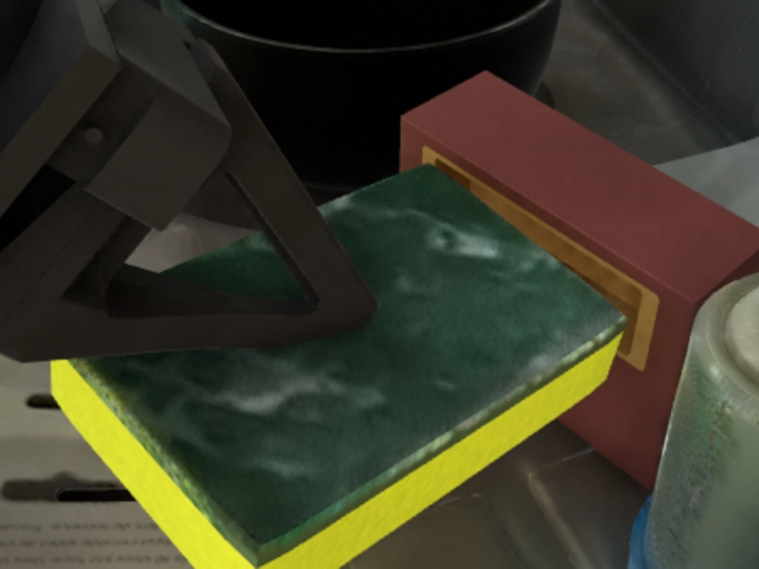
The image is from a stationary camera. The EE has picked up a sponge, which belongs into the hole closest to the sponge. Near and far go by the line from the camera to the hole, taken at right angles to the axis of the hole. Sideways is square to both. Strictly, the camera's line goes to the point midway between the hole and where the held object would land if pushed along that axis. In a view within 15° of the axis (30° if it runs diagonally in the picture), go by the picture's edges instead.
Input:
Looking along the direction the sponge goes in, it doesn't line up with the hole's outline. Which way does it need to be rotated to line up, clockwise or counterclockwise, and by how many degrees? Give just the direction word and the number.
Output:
counterclockwise 4
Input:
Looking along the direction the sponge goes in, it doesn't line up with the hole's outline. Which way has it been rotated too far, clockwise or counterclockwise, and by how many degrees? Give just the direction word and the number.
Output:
clockwise 4
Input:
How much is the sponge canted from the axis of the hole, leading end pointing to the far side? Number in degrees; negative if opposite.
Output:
5
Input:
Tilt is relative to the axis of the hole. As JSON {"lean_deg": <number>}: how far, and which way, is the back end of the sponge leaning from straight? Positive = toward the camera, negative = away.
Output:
{"lean_deg": 5}
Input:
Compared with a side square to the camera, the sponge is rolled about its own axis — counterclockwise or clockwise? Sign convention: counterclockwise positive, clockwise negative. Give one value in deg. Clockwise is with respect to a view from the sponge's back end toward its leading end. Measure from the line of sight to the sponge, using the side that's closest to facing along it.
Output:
34
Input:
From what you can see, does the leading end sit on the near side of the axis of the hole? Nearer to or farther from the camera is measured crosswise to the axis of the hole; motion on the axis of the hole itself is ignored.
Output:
Yes
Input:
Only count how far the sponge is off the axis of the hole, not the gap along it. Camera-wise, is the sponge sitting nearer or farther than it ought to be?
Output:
nearer
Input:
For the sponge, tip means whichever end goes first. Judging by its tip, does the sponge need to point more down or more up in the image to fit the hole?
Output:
up
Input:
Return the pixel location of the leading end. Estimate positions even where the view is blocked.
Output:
x=517, y=266
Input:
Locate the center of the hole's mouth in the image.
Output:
x=529, y=254
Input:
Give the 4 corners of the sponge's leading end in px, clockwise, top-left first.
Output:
x=433, y=158, x=631, y=313, x=607, y=380, x=418, y=225
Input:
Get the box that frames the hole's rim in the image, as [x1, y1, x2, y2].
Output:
[431, 156, 643, 358]
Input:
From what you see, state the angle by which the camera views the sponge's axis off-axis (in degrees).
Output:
50°
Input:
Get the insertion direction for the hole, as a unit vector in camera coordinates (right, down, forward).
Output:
[0.67, -0.42, 0.62]
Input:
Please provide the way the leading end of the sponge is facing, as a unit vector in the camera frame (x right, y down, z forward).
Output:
[0.68, -0.30, 0.67]
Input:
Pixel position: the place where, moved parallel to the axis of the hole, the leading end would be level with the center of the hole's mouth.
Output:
x=545, y=246
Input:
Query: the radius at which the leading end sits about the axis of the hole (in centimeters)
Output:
0.9 cm
